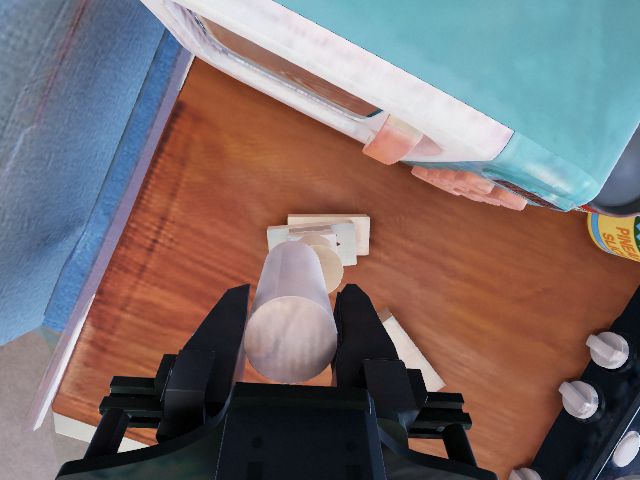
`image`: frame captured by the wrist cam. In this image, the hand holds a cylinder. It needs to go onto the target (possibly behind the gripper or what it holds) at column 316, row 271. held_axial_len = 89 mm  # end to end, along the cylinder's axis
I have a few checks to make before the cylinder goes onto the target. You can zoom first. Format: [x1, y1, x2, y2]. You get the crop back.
[190, 200, 370, 380]
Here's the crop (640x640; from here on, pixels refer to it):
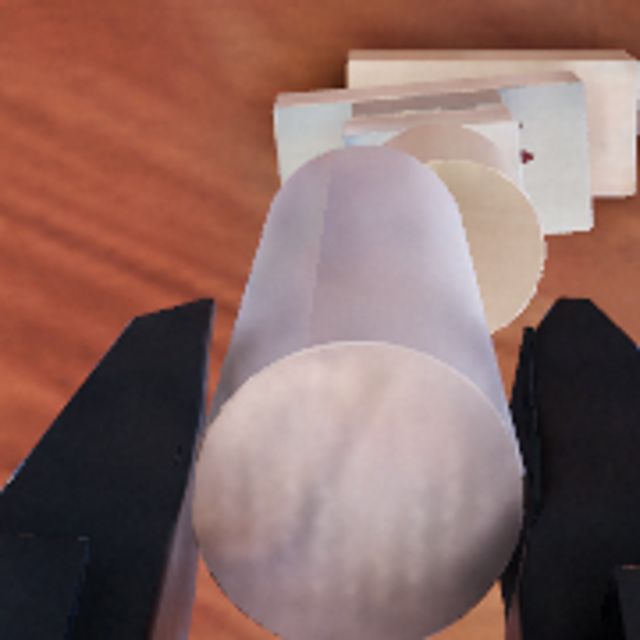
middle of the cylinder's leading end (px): [364, 241]
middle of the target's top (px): [450, 253]
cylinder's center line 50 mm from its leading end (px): [361, 354]
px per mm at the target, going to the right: 6.5
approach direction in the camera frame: [-0.08, -0.20, 0.98]
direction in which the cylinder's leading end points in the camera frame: [-0.06, -0.19, 0.98]
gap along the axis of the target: 3.5 mm
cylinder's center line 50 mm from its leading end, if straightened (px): [369, 359]
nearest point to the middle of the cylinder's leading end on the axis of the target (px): [451, 259]
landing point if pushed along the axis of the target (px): [363, 234]

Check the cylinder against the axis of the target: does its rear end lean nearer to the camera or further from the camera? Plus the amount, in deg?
nearer, 1°

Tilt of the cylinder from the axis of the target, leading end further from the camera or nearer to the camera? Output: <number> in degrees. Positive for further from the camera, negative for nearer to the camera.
+1

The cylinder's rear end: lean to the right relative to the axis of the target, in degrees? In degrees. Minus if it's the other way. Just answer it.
-1

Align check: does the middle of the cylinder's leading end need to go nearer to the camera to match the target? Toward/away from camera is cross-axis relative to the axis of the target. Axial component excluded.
no

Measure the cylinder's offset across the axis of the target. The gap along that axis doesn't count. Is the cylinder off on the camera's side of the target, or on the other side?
the camera's side
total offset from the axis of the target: 13.6 mm
